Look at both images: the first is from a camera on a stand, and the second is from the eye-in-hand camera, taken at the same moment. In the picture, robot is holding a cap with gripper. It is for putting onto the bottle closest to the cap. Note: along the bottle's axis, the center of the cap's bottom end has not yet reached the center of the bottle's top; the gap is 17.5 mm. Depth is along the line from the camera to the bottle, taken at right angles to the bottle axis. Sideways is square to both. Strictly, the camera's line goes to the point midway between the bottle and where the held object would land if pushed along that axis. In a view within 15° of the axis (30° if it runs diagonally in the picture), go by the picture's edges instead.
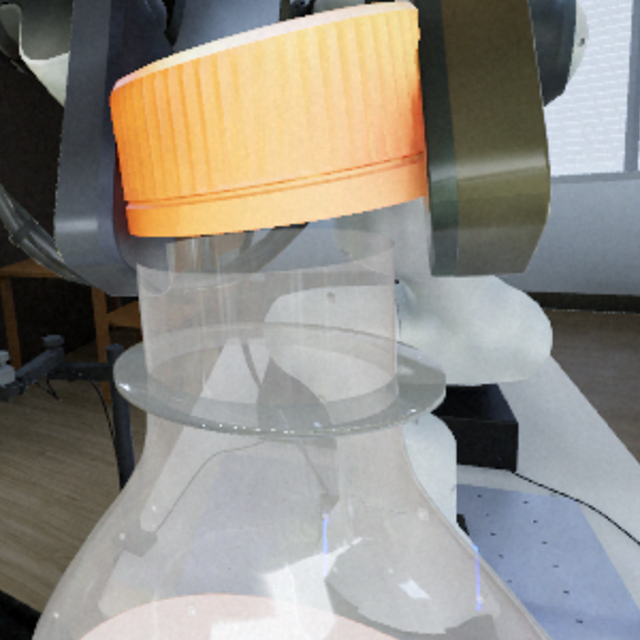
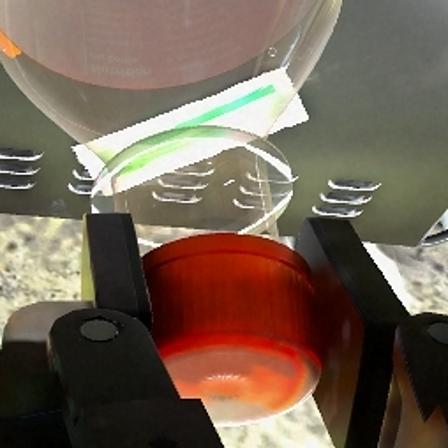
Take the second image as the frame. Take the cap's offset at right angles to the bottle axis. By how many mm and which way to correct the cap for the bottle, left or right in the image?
2 mm left
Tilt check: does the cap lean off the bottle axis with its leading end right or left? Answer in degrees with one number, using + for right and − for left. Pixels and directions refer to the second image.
4
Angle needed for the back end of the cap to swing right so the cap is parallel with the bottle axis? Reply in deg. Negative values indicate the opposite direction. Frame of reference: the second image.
4
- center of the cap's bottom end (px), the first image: (268, 207)
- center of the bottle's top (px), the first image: (260, 359)
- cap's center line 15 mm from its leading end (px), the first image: (250, 67)
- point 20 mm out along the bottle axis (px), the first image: (250, 186)
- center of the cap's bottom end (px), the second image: (216, 289)
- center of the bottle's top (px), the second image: (191, 201)
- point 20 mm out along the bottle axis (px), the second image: (207, 304)
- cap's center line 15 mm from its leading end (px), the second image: (222, 375)
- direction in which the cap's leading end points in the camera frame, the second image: [0.01, -0.83, 0.55]
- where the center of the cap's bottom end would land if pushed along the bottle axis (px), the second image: (202, 200)
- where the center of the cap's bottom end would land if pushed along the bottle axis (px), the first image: (276, 359)
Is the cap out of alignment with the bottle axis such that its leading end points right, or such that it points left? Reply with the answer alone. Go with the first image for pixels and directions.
right
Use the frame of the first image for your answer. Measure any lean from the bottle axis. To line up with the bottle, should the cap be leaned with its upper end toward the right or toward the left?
Its upper end should be leaned toward the right.
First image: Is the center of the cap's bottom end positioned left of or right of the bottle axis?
right
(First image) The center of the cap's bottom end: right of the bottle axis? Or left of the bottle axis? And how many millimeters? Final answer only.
right, 2 mm
